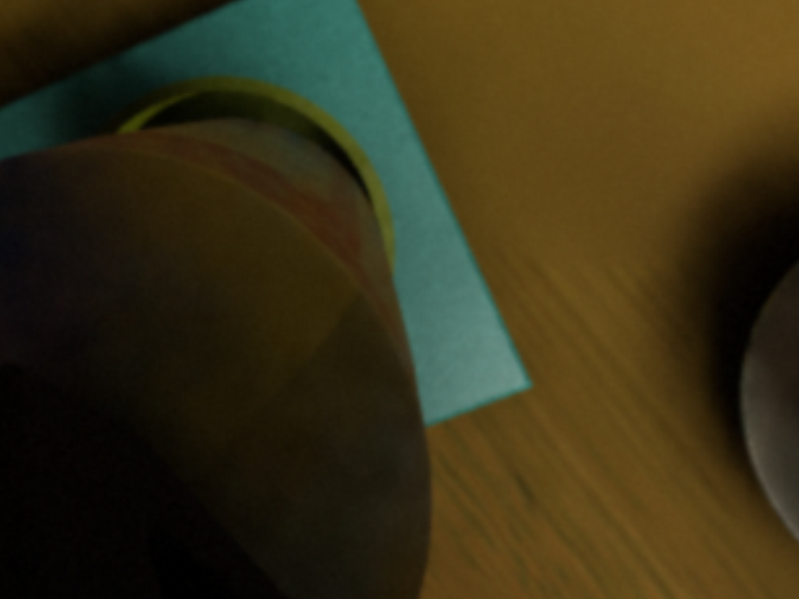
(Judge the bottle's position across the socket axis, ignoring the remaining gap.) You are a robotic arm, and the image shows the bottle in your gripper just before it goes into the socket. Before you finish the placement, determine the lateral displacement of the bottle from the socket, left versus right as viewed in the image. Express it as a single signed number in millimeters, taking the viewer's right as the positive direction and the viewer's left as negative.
+3.3 mm
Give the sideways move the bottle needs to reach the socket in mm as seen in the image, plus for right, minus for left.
-3.3 mm
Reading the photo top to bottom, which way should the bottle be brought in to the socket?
Toward the top
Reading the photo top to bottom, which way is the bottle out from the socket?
Toward the bottom
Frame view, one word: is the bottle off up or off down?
down
